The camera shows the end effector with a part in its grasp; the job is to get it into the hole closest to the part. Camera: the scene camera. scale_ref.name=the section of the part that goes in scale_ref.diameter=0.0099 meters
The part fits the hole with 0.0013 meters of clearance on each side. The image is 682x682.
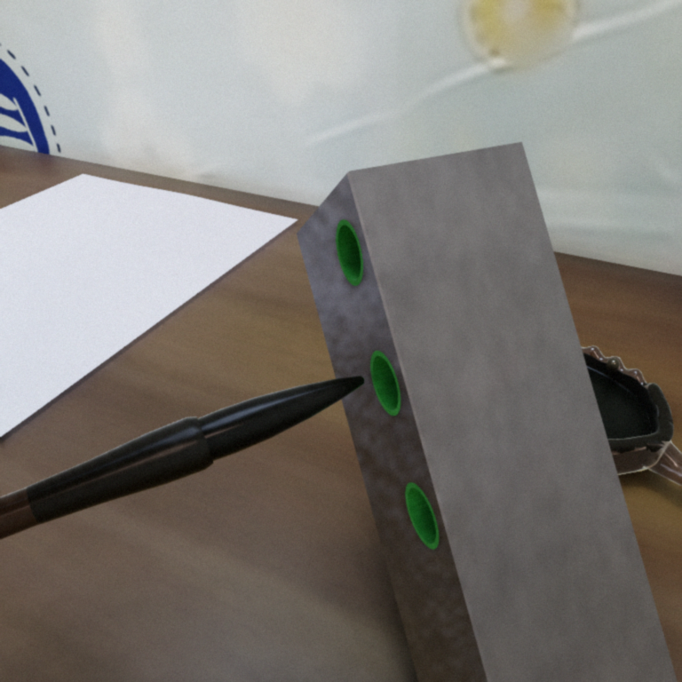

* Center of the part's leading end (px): [364, 378]
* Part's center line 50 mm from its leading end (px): [149, 461]
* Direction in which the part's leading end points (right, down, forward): [0.90, -0.33, 0.28]
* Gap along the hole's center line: 2.8 mm
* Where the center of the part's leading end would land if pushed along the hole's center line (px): [375, 375]
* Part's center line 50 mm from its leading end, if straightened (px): [143, 441]
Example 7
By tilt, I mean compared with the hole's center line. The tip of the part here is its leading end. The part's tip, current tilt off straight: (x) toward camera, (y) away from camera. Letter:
x
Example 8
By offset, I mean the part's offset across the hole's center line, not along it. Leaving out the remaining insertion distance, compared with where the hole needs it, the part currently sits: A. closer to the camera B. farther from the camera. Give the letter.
B
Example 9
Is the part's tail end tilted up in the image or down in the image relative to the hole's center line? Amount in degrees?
Down, 5°
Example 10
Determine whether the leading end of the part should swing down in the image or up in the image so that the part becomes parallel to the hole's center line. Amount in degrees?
Down, 5°
